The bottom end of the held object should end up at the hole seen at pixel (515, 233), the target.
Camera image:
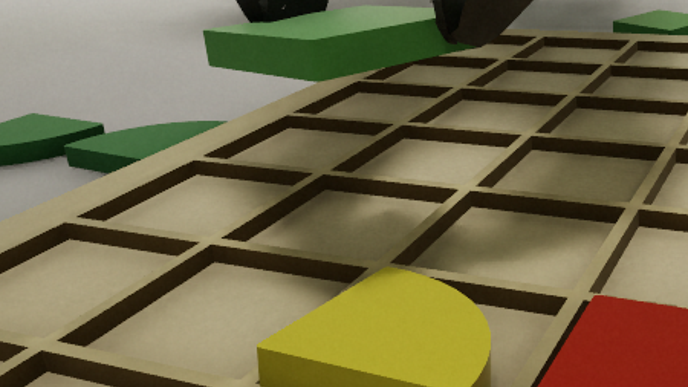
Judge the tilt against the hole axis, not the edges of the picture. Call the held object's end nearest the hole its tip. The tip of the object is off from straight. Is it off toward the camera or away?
toward
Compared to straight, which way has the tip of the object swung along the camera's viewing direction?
Toward the camera
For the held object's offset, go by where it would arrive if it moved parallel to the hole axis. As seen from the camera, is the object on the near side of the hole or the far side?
near
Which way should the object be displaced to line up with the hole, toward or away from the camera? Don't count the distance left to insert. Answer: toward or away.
away
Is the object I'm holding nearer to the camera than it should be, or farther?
It's nearer than it should be.
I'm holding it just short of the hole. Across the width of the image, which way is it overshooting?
To the left.
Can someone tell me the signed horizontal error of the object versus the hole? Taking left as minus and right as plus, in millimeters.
-21.7 mm
